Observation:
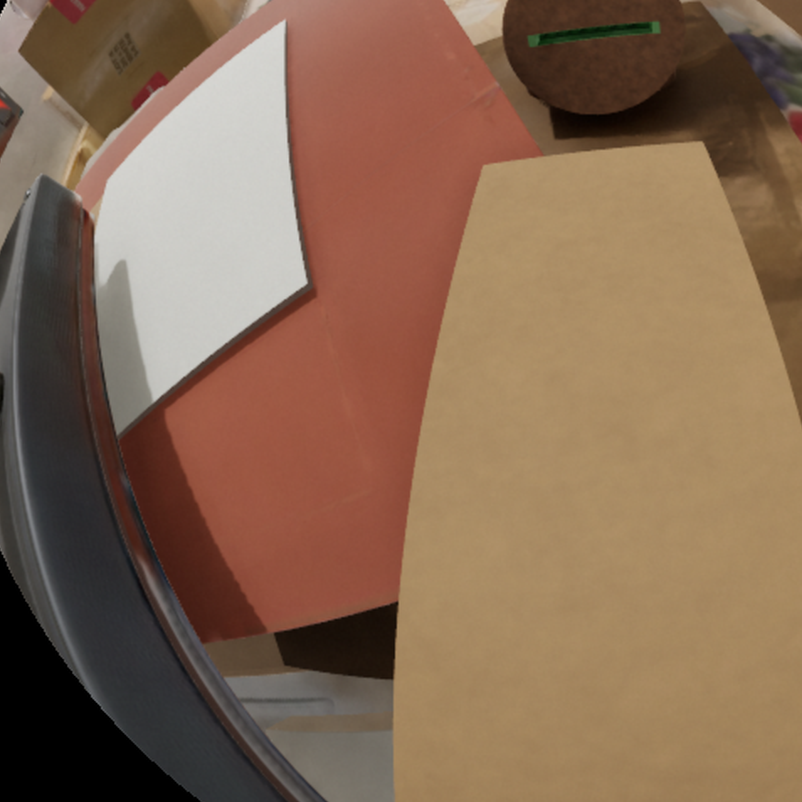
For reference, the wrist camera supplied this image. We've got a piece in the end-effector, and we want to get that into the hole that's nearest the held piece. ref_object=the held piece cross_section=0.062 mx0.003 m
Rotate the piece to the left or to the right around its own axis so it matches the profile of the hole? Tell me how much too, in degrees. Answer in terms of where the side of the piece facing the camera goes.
0°
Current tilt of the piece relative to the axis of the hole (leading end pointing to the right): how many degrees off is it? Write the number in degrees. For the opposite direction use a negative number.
-2
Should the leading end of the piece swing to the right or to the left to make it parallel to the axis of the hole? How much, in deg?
right, 2°
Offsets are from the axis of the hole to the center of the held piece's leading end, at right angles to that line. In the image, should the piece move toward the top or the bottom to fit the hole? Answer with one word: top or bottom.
top
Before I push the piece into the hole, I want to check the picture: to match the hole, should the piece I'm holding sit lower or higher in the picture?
higher
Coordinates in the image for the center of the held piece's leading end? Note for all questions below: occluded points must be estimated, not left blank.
(592, 155)
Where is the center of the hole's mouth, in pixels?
(593, 32)
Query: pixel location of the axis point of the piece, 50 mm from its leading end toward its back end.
(598, 292)
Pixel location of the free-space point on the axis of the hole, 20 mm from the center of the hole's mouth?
(593, 40)
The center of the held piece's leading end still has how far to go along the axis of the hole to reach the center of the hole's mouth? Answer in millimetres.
Hard to tell when looking along the axis: about 132 to 159 mm. A side view would settle it.
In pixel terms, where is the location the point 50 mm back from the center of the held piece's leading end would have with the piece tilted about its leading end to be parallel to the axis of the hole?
(590, 278)
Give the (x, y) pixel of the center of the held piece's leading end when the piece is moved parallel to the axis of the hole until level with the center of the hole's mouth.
(594, 40)
